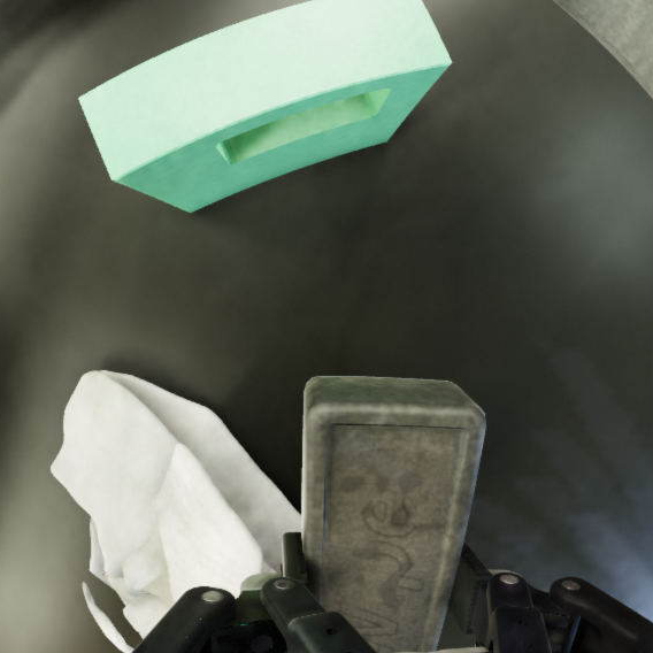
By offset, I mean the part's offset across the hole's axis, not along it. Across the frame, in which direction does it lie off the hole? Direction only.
left

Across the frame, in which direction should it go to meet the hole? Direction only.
right

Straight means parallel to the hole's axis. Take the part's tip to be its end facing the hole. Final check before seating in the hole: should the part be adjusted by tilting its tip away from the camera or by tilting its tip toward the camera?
It should be adjusted by tilting its tip 1.8° toward the camera.

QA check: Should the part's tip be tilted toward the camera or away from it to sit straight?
The tip should be tilted 1.8° toward the camera.

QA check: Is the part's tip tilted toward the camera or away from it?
The tip is tilted 1.8° away from the camera.

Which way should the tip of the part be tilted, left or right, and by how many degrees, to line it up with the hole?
Left, 22.5 degrees

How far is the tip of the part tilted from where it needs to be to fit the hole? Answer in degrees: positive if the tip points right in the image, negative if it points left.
+22.5°

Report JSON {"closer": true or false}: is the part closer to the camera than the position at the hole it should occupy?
{"closer": true}
